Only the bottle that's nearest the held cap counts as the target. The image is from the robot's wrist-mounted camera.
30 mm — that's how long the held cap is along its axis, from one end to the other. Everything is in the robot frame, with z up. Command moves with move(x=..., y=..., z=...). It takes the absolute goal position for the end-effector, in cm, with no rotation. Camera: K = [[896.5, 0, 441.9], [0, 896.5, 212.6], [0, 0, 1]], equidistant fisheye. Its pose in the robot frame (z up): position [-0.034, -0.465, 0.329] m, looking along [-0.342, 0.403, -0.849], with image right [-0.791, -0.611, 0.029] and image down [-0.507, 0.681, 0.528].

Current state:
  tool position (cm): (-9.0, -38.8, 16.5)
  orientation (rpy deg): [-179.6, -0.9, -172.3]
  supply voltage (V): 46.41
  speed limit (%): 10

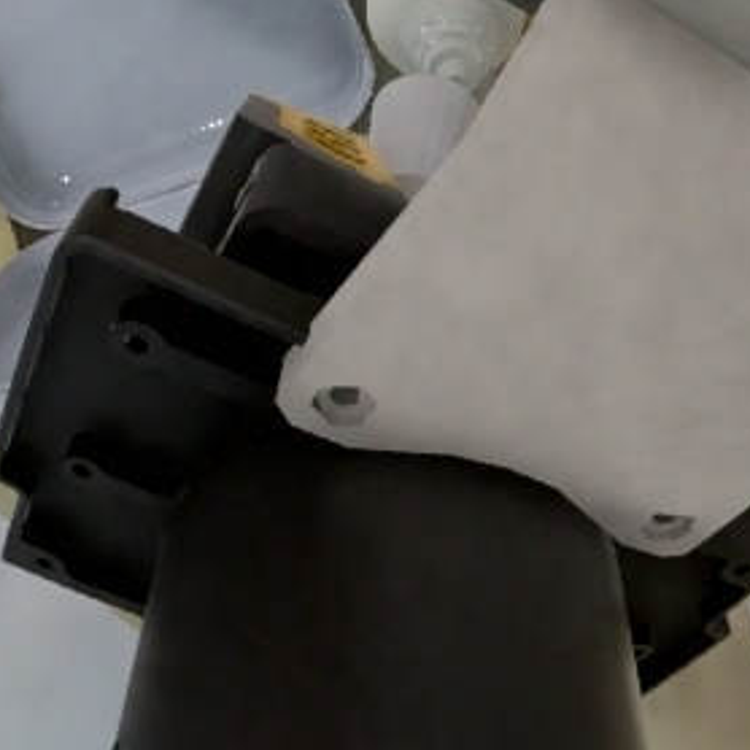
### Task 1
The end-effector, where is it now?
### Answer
(-9.0, -38.8, 16.5)
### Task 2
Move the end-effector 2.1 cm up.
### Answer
move(x=-9.0, y=-38.8, z=18.6)
